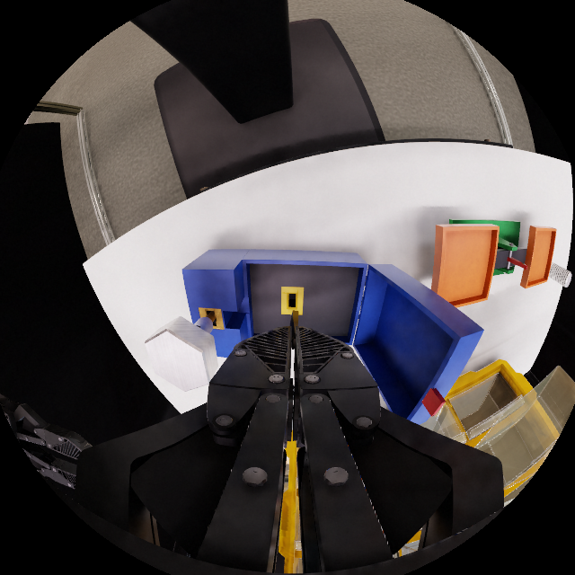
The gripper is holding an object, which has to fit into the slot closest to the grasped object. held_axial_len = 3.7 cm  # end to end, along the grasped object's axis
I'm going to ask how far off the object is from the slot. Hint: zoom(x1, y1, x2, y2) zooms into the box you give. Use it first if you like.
zoom(250, 280, 350, 380)
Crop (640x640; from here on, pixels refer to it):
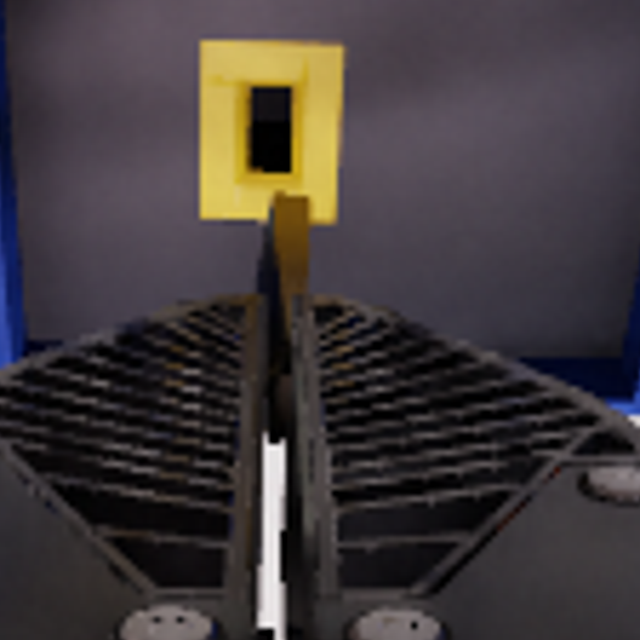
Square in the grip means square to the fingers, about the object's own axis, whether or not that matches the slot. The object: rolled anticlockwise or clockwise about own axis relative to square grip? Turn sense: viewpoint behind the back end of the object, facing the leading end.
Clockwise
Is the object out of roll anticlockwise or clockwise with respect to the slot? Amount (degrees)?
Clockwise, 8 degrees
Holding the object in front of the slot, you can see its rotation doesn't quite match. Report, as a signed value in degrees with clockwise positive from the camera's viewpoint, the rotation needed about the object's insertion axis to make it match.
-8 degrees
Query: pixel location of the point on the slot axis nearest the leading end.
(265, 238)
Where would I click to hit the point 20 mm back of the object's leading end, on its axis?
(283, 320)
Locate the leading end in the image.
(283, 240)
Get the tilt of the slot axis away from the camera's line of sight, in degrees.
28 degrees
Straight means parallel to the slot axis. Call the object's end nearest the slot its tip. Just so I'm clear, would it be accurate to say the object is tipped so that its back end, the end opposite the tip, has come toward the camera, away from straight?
Yes
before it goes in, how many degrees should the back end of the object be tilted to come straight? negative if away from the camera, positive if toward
-9°
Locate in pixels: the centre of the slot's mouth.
(270, 134)
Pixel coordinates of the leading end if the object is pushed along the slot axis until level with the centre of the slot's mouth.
(285, 136)
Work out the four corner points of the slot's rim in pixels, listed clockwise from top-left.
(241, 82), (302, 84), (297, 185), (238, 183)
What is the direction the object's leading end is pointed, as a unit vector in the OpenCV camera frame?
[0.03, -0.27, 0.96]
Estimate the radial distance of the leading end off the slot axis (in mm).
2.0 mm
